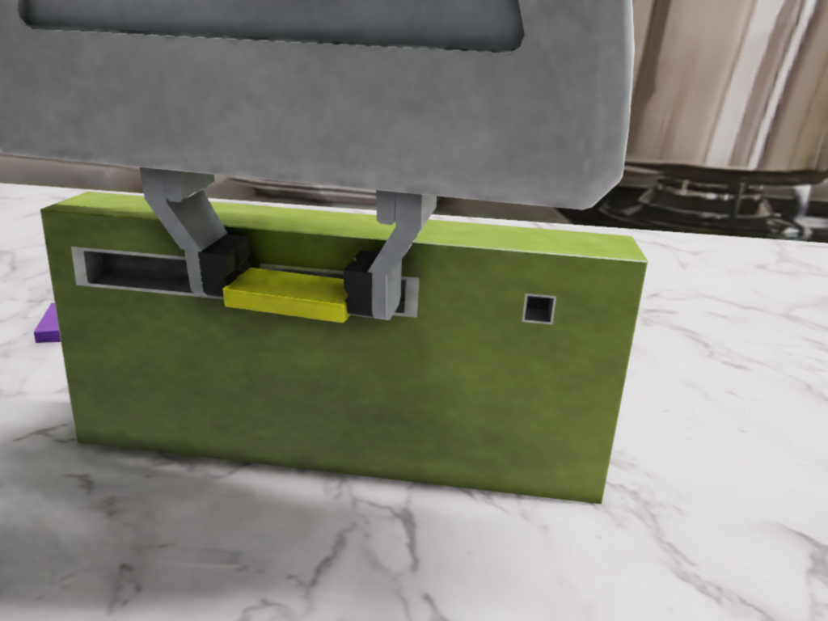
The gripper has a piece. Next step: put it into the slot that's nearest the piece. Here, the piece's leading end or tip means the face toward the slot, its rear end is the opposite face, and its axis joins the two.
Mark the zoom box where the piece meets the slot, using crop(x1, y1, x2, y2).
crop(190, 80, 560, 450)
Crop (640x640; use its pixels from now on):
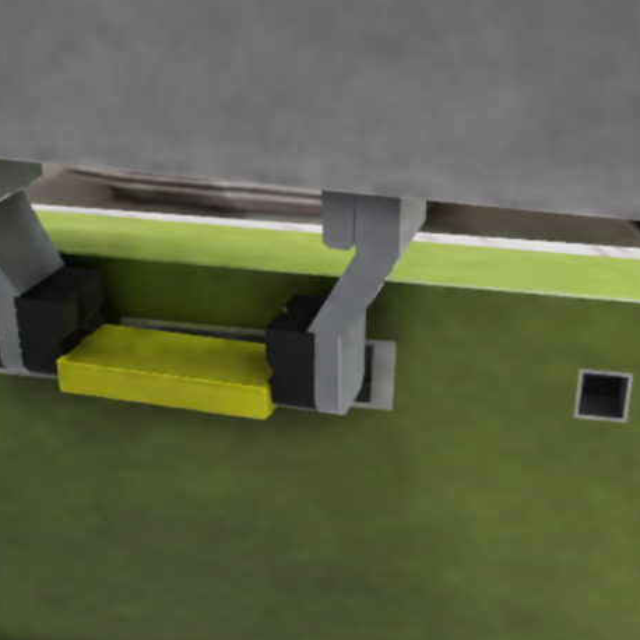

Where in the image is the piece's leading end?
(198, 350)

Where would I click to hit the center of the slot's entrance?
(256, 363)

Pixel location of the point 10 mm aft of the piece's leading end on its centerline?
(179, 370)

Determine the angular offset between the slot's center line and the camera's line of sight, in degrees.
24

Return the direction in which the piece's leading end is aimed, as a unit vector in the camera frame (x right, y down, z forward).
[0.25, -0.43, 0.87]

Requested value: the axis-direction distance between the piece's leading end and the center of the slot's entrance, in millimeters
6

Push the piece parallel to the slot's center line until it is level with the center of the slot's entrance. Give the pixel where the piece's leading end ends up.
(206, 340)

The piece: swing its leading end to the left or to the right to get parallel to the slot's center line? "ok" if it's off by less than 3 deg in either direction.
left

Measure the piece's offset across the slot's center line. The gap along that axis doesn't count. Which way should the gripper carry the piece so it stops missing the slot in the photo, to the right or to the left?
It should carry it to the right.

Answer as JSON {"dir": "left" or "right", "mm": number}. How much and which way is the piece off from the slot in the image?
{"dir": "left", "mm": 10}

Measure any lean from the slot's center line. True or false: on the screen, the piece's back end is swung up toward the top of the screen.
False

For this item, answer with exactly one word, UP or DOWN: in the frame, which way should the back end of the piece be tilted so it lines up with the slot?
UP

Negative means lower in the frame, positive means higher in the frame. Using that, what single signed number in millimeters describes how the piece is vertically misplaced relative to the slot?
+5 mm

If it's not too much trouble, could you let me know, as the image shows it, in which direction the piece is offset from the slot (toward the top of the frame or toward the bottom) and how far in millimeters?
Toward the top of the frame, 5 mm

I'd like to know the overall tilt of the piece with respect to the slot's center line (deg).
8
